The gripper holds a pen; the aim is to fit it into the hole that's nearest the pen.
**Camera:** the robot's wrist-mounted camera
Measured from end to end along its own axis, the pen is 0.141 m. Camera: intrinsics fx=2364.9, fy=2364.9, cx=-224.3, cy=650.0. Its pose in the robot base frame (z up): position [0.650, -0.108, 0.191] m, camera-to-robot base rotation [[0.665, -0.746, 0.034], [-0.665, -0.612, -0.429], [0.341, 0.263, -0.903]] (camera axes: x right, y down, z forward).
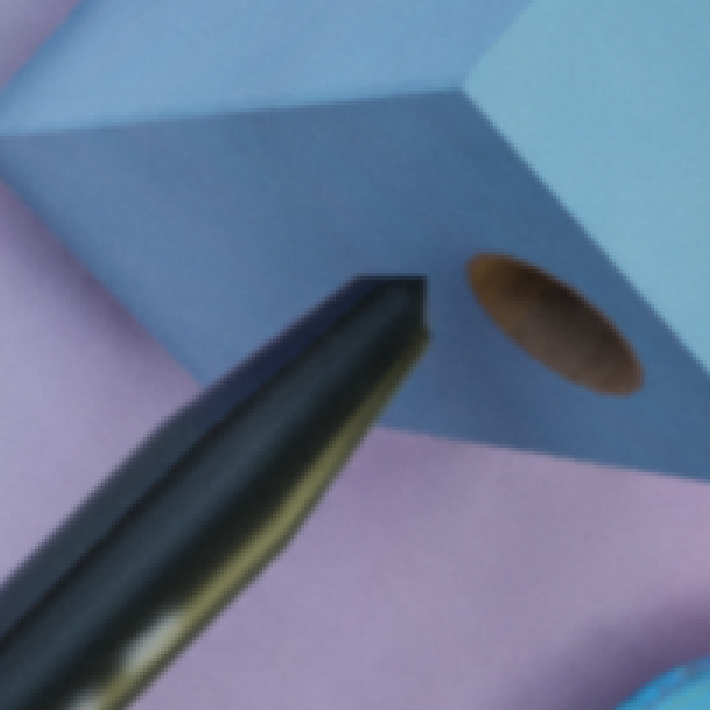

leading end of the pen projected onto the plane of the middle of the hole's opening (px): (467, 229)
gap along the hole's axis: 3.6 mm

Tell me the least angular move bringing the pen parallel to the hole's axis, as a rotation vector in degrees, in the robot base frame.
[0, 4, 1]

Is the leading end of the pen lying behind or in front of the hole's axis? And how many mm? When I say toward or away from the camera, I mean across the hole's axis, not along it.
in front, 3.3 mm
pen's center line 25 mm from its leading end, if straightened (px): (142, 596)

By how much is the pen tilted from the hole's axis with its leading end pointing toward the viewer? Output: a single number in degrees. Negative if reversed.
2.3

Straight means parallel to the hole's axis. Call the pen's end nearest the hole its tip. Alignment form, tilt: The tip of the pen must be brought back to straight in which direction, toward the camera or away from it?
The tip must be brought back 2.3° away from the camera.
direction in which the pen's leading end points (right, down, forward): [0.70, -0.71, -0.01]

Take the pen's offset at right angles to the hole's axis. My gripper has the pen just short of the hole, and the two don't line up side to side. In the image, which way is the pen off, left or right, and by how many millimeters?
Left, 7.4 mm

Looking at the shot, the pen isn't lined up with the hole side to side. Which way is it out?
Left
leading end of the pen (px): (426, 276)

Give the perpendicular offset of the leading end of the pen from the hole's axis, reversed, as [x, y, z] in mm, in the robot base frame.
[0.0, -8.0, 1.2]

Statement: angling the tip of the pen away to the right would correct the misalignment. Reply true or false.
false

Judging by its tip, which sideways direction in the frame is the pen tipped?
Right

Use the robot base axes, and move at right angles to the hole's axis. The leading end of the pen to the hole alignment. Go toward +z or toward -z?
+z
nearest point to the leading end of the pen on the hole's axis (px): (512, 370)
